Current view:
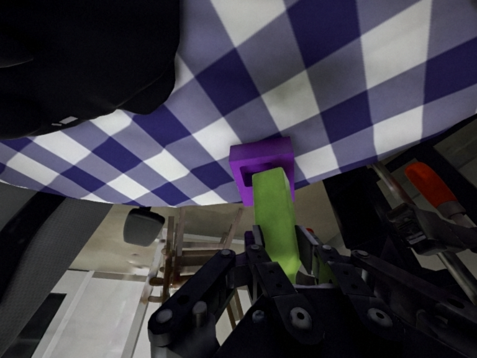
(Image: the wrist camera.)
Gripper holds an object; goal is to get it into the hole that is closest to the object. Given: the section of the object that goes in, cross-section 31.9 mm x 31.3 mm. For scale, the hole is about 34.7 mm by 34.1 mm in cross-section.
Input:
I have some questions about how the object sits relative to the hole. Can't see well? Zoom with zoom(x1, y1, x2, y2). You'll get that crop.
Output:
zoom(160, 150, 330, 320)
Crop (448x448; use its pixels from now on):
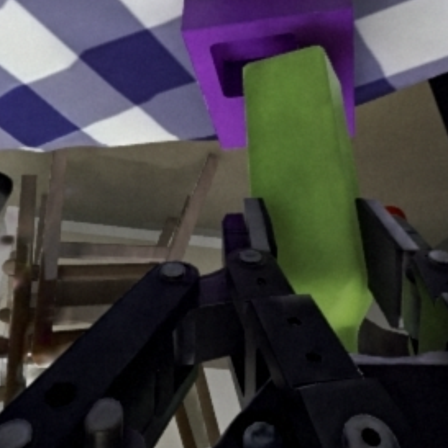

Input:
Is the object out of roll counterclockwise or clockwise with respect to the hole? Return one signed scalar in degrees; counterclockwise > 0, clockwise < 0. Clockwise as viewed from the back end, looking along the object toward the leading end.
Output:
13

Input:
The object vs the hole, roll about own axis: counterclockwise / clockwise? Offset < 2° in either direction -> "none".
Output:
Counterclockwise

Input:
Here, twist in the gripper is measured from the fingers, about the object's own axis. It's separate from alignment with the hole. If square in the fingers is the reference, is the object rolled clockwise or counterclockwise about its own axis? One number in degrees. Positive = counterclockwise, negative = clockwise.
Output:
26

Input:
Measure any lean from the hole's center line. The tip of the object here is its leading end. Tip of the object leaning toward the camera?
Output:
Yes

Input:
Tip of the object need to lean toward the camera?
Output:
No

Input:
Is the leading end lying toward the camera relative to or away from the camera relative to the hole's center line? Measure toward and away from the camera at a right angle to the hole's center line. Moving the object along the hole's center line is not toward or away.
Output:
Toward

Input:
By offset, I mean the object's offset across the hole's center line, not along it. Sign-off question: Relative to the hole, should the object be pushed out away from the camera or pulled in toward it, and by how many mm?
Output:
Out away from the camera, 3.2 mm

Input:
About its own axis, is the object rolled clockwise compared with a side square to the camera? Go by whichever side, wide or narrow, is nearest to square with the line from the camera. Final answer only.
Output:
No
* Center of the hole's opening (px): (257, 67)
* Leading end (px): (291, 71)
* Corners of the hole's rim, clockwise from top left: (207, 44), (295, 32), (302, 89), (224, 98)
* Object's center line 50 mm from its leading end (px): (307, 193)
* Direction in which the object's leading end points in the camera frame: [-0.02, -0.85, 0.52]
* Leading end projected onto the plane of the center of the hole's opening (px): (290, 59)
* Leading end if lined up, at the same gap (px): (258, 79)
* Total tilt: 11°
